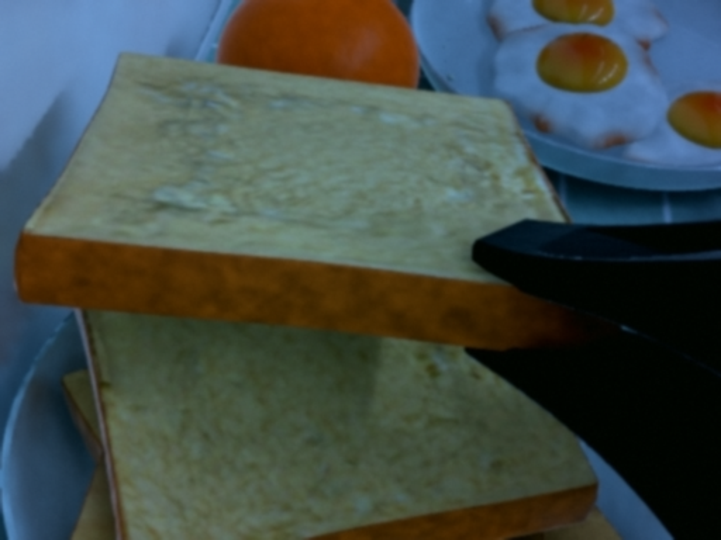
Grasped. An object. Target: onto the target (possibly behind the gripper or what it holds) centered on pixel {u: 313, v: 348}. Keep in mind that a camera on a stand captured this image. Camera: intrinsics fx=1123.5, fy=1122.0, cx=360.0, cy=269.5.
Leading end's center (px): [316, 210]
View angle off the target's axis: 44°
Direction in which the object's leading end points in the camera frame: [-0.15, 0.87, 0.47]
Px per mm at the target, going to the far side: 2.8
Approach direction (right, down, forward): [-0.09, 0.74, 0.66]
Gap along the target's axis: 34.9 mm
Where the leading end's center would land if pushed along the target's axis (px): [308, 315]

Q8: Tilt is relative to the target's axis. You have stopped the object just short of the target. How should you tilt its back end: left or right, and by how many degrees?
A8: Left, 4°

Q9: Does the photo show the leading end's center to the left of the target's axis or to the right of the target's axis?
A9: Left

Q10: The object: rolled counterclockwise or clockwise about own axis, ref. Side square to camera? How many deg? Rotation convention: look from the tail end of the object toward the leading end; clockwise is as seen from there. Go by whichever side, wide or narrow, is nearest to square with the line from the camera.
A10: 4° counterclockwise

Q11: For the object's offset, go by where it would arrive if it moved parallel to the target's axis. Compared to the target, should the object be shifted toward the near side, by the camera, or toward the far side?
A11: Toward the near side, 11.9 mm.

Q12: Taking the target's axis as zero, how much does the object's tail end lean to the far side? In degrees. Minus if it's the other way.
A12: 14

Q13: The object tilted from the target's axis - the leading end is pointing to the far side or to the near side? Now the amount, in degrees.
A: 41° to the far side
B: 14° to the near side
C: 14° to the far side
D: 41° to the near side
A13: B

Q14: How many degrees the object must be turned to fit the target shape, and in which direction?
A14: 15° counterclockwise
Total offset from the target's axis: 12.1 mm
